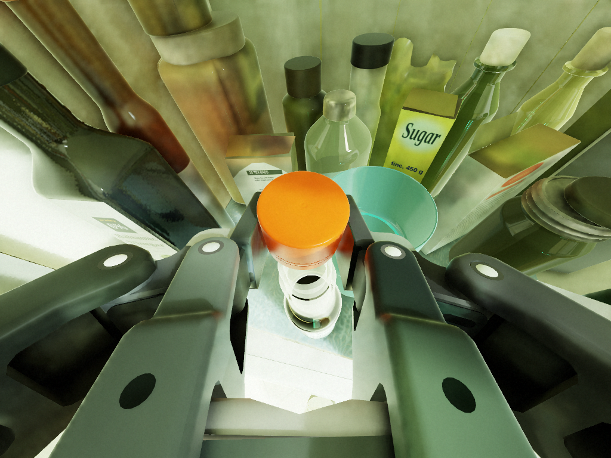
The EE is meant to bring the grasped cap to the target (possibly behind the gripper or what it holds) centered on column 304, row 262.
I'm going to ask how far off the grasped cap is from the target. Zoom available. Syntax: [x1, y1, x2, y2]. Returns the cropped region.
[240, 160, 390, 310]
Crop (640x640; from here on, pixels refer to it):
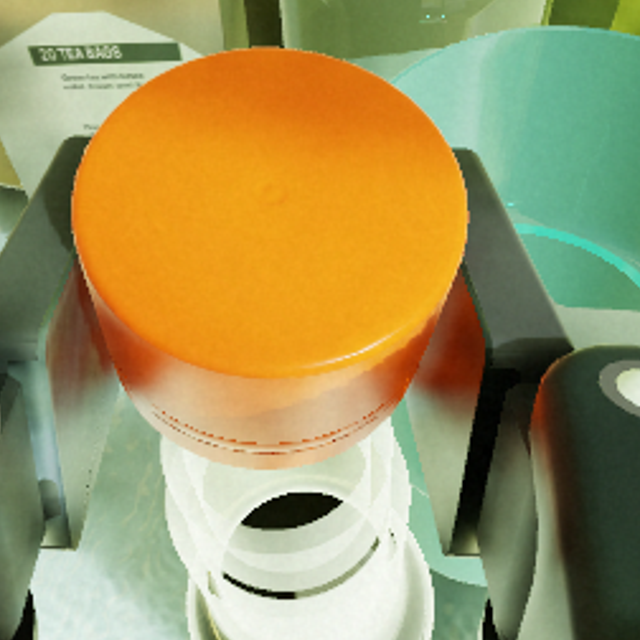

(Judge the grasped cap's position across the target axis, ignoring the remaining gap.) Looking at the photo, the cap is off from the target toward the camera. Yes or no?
No

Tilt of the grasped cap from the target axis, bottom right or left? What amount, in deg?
5.4° left

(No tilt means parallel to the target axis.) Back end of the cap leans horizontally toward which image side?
Right

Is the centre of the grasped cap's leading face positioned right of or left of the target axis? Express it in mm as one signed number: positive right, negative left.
1.3

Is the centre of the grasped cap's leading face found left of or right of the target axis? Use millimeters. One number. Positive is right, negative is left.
1.3

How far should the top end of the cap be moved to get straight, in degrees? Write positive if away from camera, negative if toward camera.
+5.4°

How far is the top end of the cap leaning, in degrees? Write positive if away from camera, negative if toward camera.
-5.4°
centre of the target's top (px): (276, 436)
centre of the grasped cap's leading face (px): (266, 318)
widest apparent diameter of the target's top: 233 px
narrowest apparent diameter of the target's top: 216 px
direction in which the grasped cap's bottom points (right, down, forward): [-0.03, 0.47, 0.88]
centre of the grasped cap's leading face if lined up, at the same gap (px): (264, 378)
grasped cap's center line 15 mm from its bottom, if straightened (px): (250, 229)
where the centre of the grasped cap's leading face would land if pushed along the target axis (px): (277, 382)
